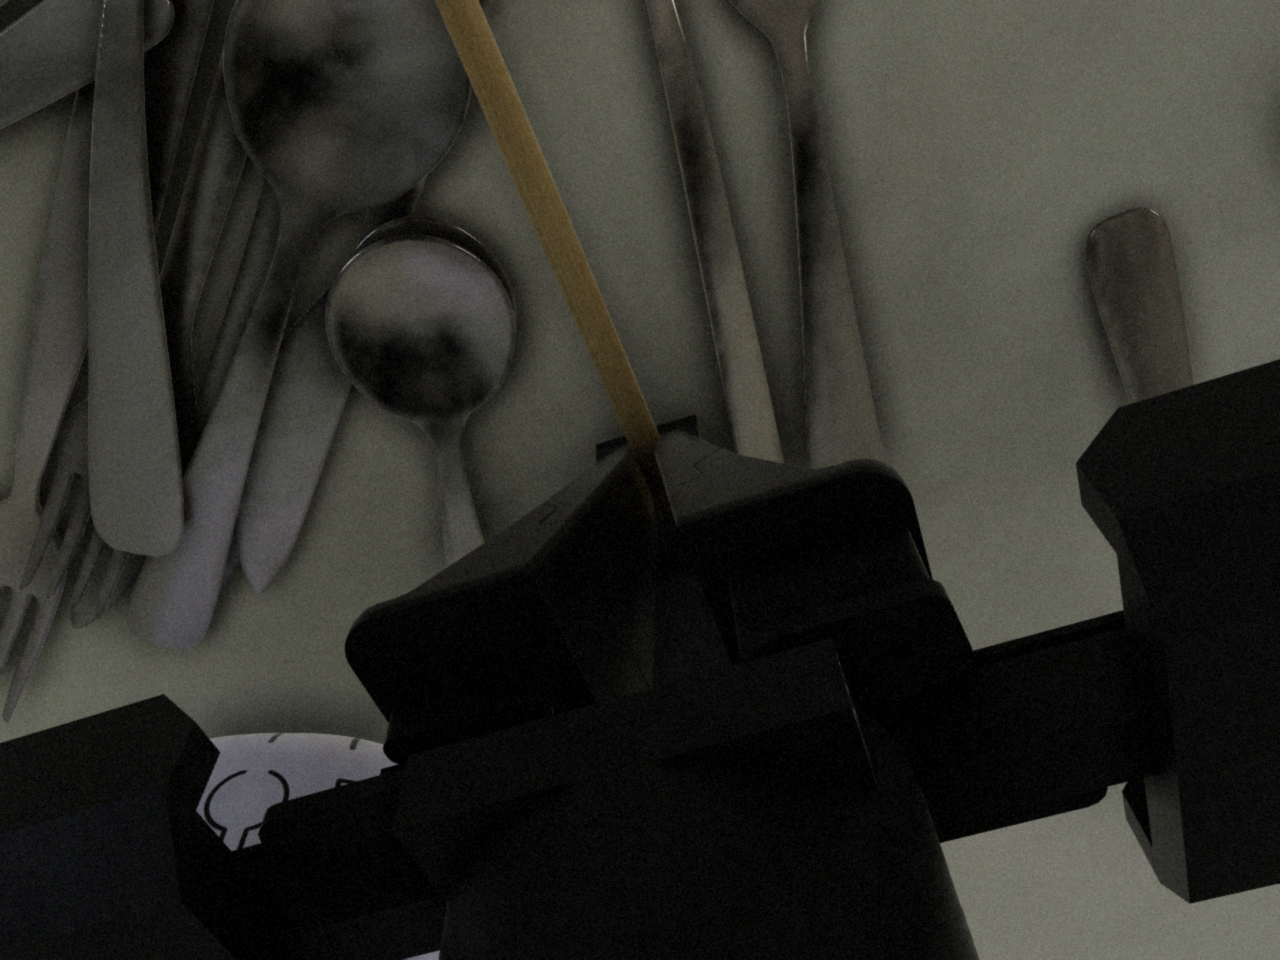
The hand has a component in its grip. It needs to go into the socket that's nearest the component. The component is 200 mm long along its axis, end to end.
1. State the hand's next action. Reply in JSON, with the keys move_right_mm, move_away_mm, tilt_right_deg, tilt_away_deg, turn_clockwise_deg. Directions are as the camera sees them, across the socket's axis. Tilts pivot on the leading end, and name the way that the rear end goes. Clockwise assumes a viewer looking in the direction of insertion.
{"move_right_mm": 0.0, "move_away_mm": 1.7, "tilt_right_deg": 2, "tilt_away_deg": 6, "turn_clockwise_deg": 0}

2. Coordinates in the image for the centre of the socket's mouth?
(673, 507)

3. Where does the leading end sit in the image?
(674, 510)

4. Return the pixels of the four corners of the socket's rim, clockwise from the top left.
(654, 502), (690, 492), (693, 513), (655, 524)

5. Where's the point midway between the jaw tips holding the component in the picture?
(656, 452)

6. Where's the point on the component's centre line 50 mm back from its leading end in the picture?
(587, 305)

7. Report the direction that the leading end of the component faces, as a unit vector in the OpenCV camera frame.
[0.32, 0.73, 0.60]

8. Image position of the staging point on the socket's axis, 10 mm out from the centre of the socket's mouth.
(658, 468)

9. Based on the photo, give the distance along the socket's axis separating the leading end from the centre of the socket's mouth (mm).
0.6 mm

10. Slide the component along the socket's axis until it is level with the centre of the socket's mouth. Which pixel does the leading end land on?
(675, 512)

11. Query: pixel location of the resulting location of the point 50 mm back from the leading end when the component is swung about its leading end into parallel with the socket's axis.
(591, 291)
